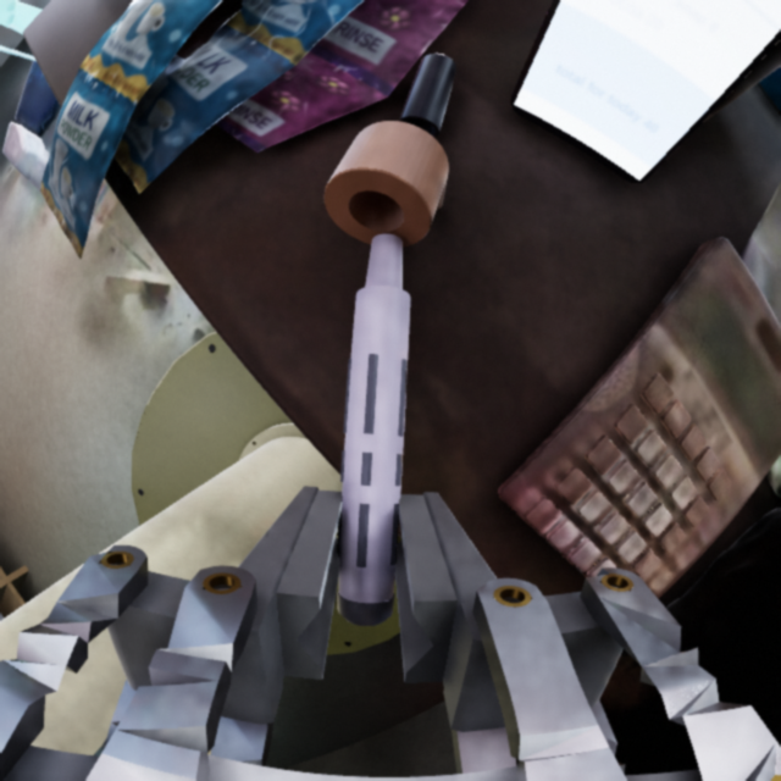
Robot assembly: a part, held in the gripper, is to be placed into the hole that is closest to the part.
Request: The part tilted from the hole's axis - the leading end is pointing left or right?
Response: left

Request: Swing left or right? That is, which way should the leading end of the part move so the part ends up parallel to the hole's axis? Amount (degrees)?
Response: 15° right

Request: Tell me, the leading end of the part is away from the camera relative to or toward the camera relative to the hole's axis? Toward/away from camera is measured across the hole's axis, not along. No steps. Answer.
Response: away

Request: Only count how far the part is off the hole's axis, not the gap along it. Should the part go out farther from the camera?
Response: No

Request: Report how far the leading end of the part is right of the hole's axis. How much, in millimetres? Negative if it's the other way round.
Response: 7.1

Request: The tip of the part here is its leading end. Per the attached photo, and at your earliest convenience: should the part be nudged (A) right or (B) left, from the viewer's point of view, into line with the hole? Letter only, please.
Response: B

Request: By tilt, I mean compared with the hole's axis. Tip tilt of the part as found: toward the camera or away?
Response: As found, the tip is tilted 6° toward the camera.

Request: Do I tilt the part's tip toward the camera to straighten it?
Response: No.
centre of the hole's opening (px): [375, 212]
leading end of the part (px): [387, 241]
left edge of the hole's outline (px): [348, 201]
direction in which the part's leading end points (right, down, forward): [0.06, -0.99, 0.15]
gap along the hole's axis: 1.8 mm
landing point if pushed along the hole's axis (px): [388, 237]
